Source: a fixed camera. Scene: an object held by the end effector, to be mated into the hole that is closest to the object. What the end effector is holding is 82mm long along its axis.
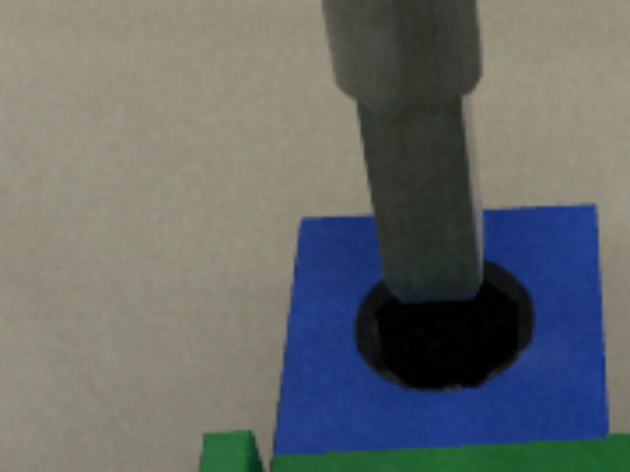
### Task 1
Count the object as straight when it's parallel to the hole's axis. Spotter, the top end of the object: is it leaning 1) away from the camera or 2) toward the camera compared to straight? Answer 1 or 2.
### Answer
1
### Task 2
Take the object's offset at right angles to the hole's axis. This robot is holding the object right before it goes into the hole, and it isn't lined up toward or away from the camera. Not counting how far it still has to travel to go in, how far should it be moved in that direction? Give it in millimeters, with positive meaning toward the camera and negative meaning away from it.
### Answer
-1.7 mm
